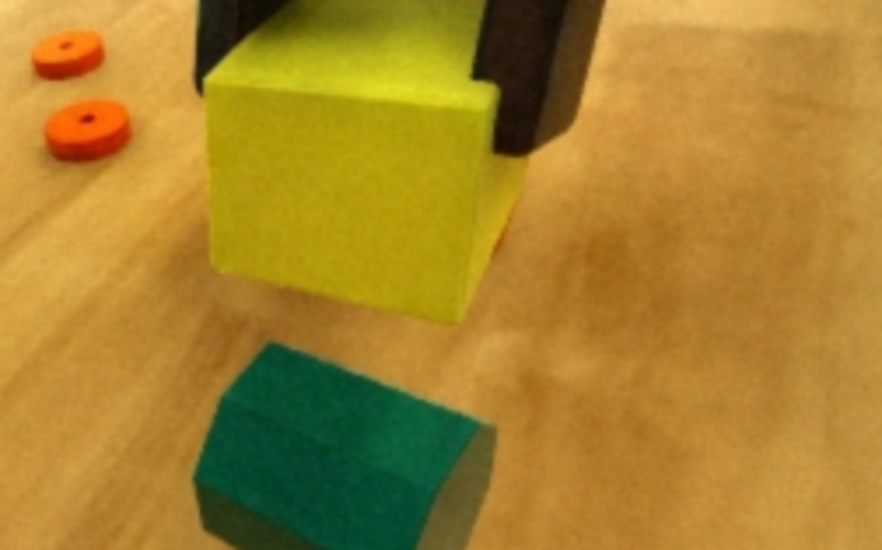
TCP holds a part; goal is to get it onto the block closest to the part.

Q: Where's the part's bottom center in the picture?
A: (364, 234)
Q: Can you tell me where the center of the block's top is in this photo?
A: (342, 406)
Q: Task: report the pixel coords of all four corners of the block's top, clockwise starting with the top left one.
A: (270, 336), (482, 420), (433, 495), (217, 394)
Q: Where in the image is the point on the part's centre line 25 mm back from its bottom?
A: (364, 75)
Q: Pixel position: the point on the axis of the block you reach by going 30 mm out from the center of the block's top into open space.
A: (340, 264)
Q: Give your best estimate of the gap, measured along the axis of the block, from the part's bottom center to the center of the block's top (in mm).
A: 32.8 mm
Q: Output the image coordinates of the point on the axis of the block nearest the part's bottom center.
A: (340, 249)
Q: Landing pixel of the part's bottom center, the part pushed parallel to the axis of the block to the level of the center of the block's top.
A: (363, 392)
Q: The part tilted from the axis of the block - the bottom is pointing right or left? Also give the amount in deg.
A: 0°
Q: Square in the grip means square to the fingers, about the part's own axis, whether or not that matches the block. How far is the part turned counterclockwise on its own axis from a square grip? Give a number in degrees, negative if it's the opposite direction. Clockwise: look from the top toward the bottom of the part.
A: 6
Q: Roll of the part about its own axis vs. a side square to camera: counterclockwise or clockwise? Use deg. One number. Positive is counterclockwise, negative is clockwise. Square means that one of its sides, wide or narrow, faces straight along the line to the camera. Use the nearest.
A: -20
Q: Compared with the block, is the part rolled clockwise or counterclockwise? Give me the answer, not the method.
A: counterclockwise
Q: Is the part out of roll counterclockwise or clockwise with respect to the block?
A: counterclockwise
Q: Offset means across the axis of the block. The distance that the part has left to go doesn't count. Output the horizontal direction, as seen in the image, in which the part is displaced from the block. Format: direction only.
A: right
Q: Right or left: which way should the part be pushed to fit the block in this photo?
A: It should be pushed to the left.
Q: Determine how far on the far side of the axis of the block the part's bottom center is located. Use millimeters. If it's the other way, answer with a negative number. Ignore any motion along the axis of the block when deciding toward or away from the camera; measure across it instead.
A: 3.3
